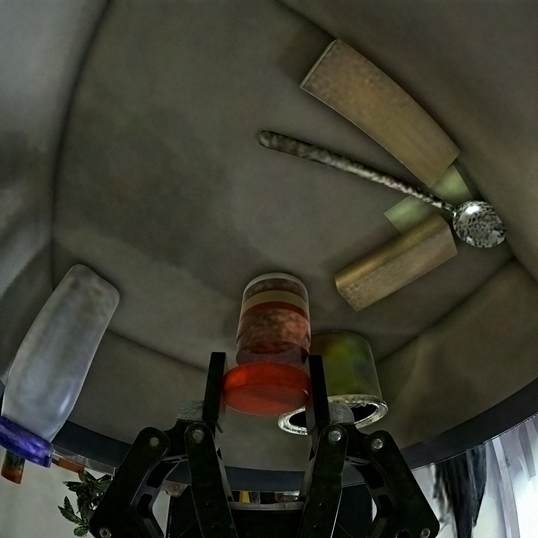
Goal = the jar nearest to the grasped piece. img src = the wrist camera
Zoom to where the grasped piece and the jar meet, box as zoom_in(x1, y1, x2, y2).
zoom_in(190, 290, 350, 450)
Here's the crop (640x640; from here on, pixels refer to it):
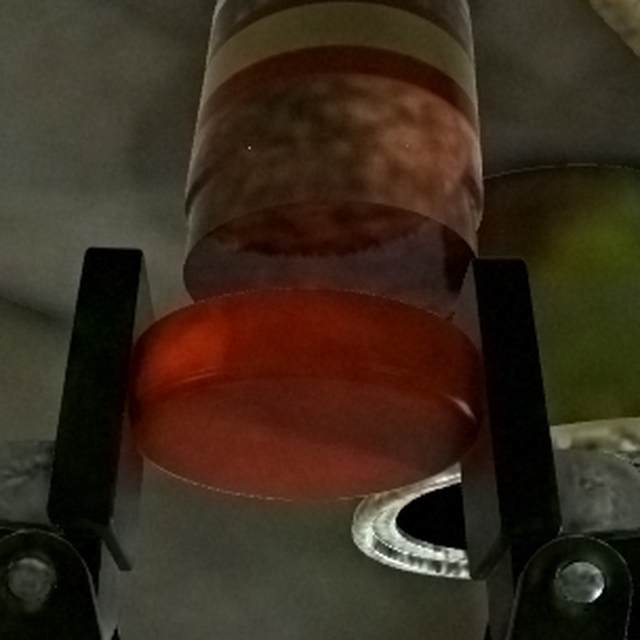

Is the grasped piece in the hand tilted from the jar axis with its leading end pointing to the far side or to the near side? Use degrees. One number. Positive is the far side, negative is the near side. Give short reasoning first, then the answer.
Leading end at [304, 372]
10 mm back along its center line: [303, 444]
If it were straight, that would be at [303, 445]
The difference has a component of 0.5 px to the near side
At about 2.91 px/mm, that's 0.5 / 2.91 = 0.2 mm
Its tail end leans asin(0.2 / 10) = 1° that way, so its leading end points to the far side
So: 1

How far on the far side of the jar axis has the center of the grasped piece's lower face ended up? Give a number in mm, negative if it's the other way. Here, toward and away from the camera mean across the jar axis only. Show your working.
Leading end at [304, 372], jar at [330, 282]
Gap along the axis ≈ 14.8 mm
Pushed straight on, it lands at [306, 272]
Its miss has a component of 10.0 px to the near side
Scale that way ≈ 3.71 px/mm
Offset = 10.0 / 3.71 = 2.7 mm
So: -2.7

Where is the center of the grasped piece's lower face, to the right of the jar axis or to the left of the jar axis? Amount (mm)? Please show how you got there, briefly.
Leading end at [304, 372], jar at [330, 282]
Gap along the axis ≈ 14.8 mm
Pushed straight on, it lands at [306, 272]
Its miss has a component of 23.8 px left
Scale that way ≈ 7.54 px/mm
Offset = 23.8 / 7.54 = 3.2 mm
So: 3.2 mm left
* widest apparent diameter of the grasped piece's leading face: 348 px
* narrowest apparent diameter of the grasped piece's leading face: 151 px
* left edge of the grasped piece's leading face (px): [130, 365]
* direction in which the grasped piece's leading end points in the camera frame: [0.01, -0.63, 0.77]
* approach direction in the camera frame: [0.01, -0.65, 0.76]
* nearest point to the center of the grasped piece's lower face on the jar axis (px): [329, 381]
